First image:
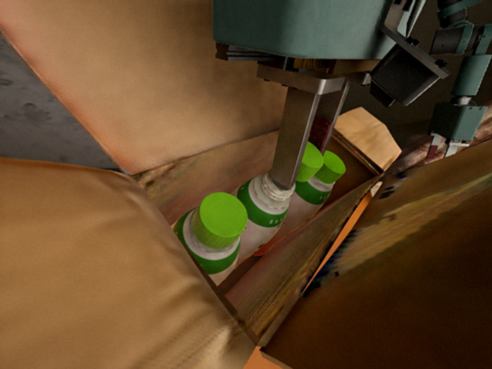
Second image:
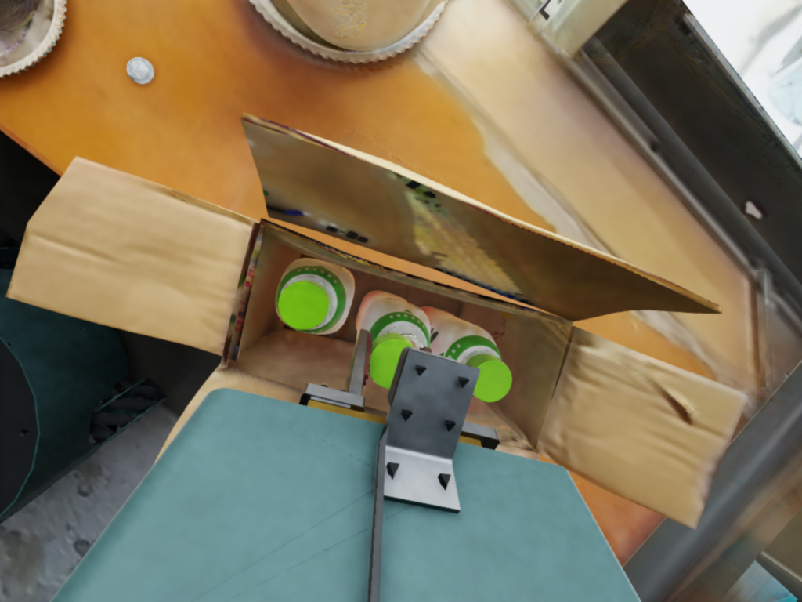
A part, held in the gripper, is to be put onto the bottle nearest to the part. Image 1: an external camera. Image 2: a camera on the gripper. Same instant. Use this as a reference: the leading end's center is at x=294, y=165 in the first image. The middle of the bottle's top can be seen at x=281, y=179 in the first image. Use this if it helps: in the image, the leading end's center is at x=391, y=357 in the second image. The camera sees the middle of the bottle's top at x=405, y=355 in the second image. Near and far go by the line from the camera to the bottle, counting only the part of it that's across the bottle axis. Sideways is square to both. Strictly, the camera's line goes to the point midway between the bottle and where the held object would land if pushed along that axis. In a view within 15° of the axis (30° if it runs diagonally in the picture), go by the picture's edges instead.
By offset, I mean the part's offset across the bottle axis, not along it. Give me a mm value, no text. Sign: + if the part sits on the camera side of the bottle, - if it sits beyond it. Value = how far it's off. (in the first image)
-11.1

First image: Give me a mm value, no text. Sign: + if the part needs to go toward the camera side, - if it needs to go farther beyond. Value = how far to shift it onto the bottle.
11.1
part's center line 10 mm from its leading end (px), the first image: x=301, y=157
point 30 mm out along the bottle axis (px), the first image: x=304, y=153
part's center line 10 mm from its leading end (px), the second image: x=392, y=361
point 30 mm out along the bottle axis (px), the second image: x=413, y=368
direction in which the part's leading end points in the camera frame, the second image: [-0.14, -0.10, 0.99]
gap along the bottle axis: 0.0099 m
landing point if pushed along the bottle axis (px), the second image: x=389, y=353
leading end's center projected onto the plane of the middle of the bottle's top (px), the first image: x=287, y=173
